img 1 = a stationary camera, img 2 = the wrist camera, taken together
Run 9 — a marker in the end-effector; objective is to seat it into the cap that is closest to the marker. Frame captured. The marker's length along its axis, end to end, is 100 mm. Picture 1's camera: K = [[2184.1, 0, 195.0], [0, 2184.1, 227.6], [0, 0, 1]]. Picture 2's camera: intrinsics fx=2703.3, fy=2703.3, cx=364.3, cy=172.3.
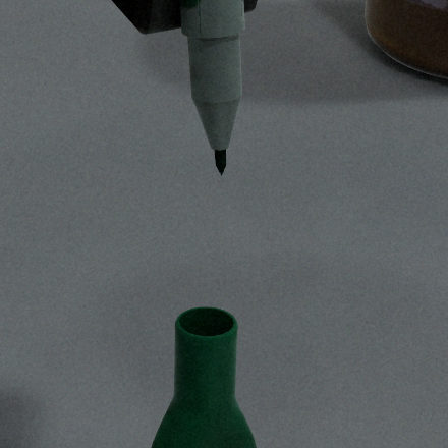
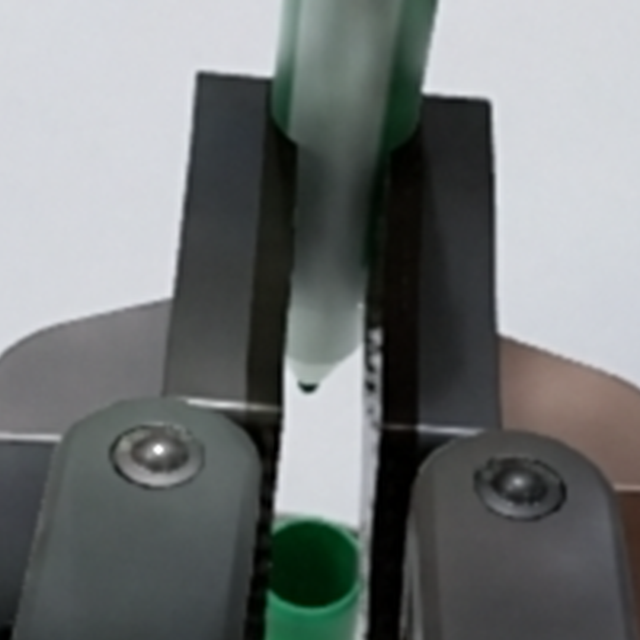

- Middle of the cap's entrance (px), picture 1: (206, 322)
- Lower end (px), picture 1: (221, 176)
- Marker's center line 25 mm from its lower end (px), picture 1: (213, 30)
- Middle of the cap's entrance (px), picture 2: (309, 564)
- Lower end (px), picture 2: (306, 394)
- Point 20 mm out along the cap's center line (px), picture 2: (327, 443)
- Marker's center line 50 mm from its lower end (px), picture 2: (348, 79)
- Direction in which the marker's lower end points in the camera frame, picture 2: [-0.08, 0.50, 0.86]
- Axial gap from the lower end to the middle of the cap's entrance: 27.3 mm
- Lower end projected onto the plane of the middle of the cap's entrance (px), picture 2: (284, 564)
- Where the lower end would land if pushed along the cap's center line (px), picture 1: (217, 318)
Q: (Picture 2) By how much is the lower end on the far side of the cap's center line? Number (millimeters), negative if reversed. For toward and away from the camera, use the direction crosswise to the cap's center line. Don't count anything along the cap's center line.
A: -0.4
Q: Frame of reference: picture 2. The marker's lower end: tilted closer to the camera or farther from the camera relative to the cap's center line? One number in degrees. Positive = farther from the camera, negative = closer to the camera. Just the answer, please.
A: +10
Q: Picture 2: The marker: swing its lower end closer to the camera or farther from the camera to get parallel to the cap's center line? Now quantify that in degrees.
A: Closer, 10 deg
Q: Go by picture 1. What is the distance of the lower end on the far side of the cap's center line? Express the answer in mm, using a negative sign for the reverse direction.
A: +1.4
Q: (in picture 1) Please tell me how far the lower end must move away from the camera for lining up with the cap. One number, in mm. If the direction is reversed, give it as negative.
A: -1.4
